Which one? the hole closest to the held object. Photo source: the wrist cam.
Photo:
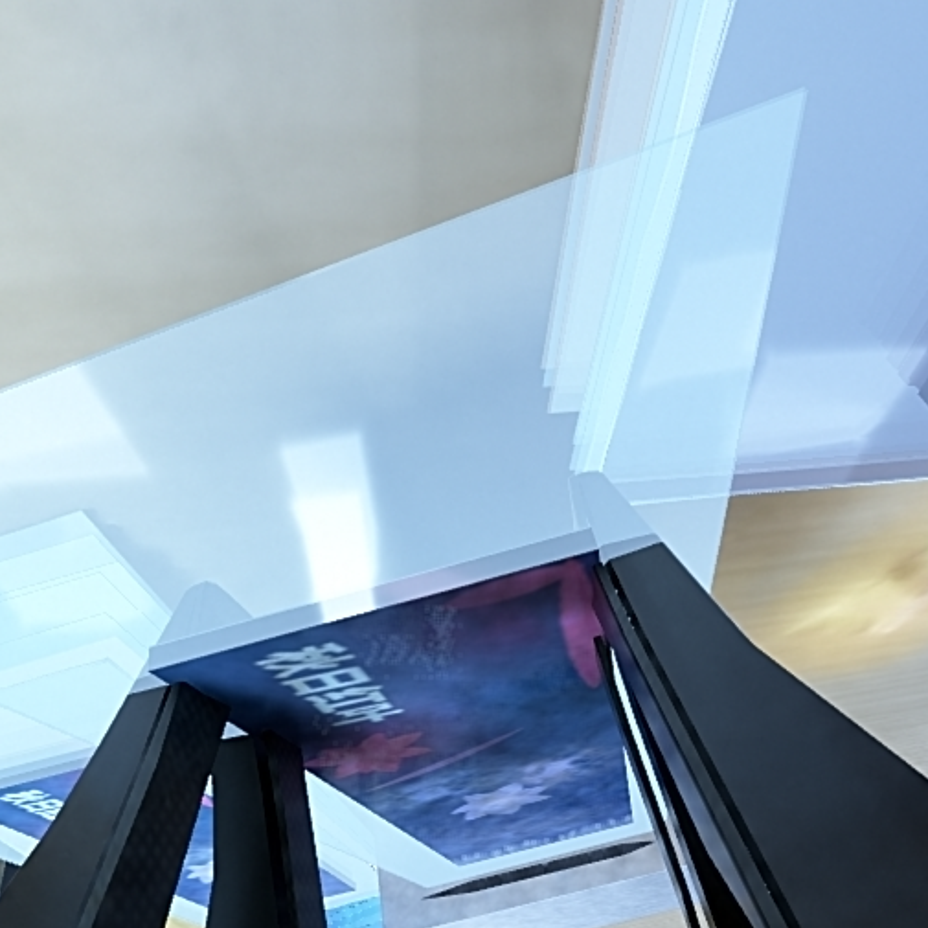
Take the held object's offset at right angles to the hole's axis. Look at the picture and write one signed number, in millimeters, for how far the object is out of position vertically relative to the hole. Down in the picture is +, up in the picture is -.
-1.1 mm
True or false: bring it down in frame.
True
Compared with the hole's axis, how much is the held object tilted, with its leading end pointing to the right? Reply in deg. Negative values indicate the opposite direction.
1
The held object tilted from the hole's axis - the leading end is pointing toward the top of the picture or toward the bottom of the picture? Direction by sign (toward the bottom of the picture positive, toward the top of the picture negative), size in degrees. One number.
-6
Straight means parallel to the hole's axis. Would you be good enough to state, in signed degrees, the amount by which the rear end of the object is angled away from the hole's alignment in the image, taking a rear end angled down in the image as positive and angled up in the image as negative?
+6°
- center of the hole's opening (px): [537, 870]
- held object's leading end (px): [544, 857]
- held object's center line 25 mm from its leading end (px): [534, 843]
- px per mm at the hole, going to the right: 3.2
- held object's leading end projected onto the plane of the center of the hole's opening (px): [548, 866]
